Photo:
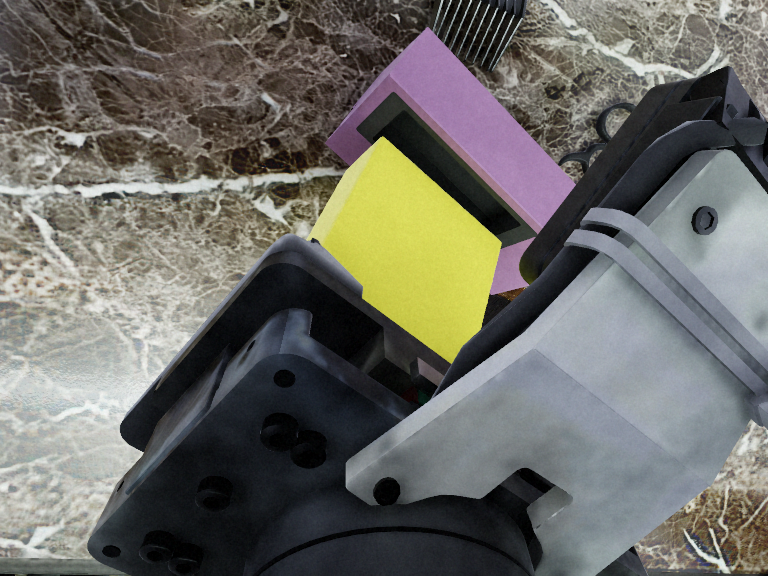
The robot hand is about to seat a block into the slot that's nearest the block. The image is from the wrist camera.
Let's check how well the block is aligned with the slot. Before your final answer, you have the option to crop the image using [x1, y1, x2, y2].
[250, 20, 610, 380]
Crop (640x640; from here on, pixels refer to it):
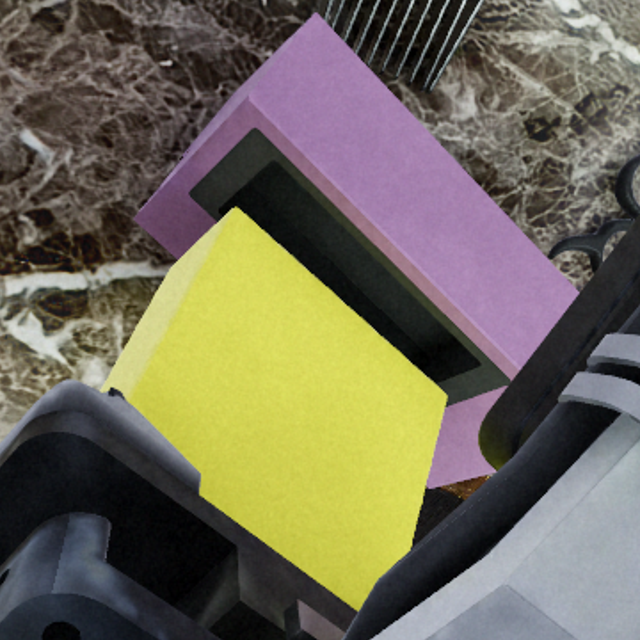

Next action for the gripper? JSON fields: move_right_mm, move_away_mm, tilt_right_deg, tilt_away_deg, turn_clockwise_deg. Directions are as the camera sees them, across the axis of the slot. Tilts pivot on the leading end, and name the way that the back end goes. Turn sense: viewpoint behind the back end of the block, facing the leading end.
{"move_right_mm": 1.9, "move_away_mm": -3.0, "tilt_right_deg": -8, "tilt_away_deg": 13, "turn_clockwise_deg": -1}

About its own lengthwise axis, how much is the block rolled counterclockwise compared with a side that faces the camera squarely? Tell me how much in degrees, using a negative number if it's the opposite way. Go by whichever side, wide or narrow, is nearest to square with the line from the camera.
-25

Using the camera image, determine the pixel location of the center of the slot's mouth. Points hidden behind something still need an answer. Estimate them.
(348, 287)

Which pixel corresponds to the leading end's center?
(311, 330)

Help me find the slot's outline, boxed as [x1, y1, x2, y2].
[216, 158, 483, 393]

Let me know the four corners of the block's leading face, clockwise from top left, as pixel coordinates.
(169, 266), (236, 202), (450, 394), (373, 437)

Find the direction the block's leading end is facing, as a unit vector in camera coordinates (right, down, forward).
[0.30, -0.73, 0.61]

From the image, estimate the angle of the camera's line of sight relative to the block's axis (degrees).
43°

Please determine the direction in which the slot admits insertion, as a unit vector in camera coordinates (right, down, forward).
[0.49, -0.76, 0.42]

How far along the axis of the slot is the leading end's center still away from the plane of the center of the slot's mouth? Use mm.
15 mm

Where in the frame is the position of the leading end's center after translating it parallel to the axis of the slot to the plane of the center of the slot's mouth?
(337, 289)

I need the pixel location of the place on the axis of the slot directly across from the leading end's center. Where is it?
(321, 329)
